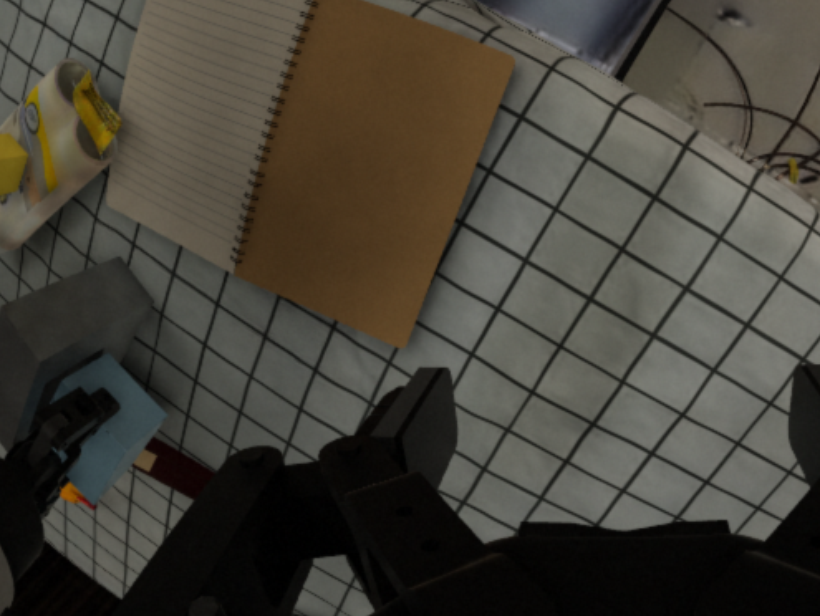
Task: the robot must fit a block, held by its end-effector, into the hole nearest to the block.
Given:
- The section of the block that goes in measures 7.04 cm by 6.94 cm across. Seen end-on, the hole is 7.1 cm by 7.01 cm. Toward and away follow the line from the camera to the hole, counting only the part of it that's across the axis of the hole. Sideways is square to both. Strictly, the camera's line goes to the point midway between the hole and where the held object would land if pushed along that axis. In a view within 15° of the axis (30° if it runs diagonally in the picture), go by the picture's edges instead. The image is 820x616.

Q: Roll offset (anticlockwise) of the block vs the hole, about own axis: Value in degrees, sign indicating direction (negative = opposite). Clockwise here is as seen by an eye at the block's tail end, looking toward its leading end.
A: -11.4

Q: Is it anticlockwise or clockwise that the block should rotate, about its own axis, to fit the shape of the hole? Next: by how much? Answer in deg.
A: Anticlockwise, 11.4 degrees

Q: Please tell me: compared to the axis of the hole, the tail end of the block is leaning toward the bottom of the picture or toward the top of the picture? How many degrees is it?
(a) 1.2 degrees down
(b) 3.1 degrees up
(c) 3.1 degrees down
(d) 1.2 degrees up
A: b

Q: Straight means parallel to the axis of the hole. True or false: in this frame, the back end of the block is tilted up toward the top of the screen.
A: True

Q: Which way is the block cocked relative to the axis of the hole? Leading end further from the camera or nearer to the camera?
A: Nearer

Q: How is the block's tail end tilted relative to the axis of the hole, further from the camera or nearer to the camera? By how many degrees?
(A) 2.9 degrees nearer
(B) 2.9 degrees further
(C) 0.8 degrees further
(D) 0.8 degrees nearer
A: B

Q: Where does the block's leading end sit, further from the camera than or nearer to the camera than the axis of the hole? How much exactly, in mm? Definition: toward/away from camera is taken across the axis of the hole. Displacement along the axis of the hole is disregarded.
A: Unclear from this view: somewhere between 2.0 mm nearer and 17.0 mm further. A closer look or another angle would help.

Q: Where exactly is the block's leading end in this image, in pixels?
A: (69, 394)

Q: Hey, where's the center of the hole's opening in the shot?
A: (65, 390)

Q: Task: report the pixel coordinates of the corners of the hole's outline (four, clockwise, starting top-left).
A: (46, 382), (106, 346), (81, 397), (27, 434)

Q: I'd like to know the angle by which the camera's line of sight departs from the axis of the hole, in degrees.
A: 73.3 degrees

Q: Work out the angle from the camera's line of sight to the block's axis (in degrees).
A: 76.6 degrees

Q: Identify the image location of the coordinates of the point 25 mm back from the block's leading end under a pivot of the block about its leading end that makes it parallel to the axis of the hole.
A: (88, 418)

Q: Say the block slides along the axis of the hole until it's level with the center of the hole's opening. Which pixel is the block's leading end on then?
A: (66, 390)
